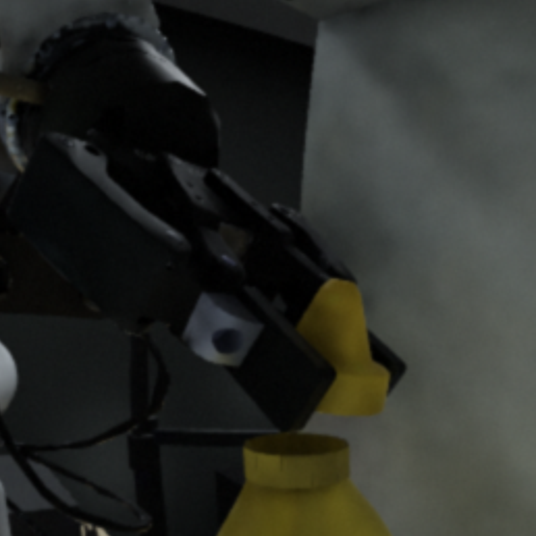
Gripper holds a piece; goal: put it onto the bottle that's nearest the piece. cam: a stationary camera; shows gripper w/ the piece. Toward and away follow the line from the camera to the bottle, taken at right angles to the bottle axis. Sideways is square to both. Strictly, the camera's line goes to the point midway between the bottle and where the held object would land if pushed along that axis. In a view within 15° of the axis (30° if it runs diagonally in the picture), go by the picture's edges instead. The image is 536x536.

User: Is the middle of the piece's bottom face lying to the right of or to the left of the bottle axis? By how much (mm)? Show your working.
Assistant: Lower end at (321, 397), bottle at (296, 443)
Gap along the axis ≈ 14.0 mm
Pushed straight on, it lands at (322, 443)
Its miss has a component of 26.0 px to the right
Scale that way ≈ 3.28 px/mm
Offset = 26.0 / 3.28 = 7.9 mm
Final answer: Right, 7.9 mm
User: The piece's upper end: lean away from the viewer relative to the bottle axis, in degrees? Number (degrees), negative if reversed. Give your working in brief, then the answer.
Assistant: If it were straight, the piece would be seen about 82° from end-on
It's seen about 77° from end-on
Its upper end leans 82 - 77 = 5° toward the viewer, so its lower end points away from the viewer
Final answer: -5
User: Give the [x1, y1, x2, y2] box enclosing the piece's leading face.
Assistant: [258, 380, 383, 416]
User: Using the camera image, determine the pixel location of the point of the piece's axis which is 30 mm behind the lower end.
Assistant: (339, 298)
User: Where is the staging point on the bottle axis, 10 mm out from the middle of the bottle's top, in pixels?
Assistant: (295, 410)
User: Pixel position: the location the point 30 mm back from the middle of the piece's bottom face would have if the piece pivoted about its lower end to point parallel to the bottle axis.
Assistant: (322, 295)
